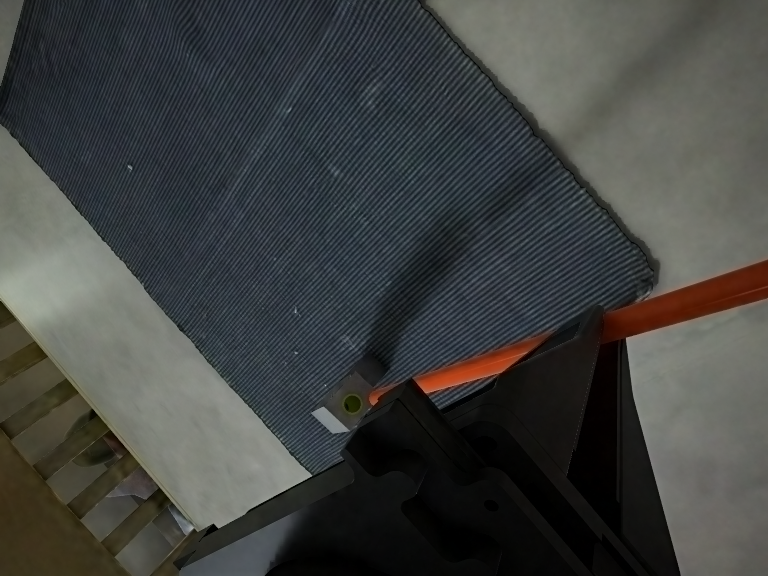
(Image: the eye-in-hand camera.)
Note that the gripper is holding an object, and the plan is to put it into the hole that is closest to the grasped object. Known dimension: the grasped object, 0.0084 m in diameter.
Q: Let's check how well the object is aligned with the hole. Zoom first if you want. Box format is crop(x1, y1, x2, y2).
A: crop(330, 350, 430, 450)
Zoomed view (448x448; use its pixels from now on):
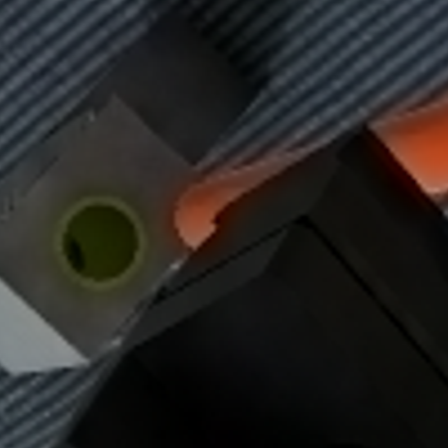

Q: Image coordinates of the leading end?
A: (207, 218)

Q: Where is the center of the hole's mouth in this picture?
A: (100, 242)

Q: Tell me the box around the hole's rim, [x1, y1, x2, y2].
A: [63, 204, 137, 280]

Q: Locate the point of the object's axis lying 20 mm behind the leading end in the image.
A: (286, 194)

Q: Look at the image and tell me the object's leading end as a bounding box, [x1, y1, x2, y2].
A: [175, 182, 239, 254]

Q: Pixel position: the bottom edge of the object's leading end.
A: (208, 254)

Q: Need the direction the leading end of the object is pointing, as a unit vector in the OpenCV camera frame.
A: [-0.45, 0.29, 0.84]

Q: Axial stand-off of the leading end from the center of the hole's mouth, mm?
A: Can't tell exactly from nearly end-on: about 0 to 16 mm. A look from the side would help.

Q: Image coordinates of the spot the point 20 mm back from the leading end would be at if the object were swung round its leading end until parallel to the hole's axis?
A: (246, 204)

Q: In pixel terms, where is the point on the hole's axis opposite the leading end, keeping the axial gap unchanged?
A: (114, 237)

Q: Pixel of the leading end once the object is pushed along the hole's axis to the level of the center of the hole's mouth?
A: (191, 224)

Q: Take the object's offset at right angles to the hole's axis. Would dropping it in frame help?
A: Yes

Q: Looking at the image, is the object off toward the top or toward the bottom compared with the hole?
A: It's off toward the top of the image.

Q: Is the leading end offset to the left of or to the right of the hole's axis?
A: Right

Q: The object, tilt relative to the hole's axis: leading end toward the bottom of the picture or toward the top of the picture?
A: Down

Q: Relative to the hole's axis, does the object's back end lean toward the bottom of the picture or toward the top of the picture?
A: Up

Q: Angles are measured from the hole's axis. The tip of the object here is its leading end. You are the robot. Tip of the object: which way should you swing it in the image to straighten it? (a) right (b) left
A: a

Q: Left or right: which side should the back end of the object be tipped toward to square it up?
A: Left
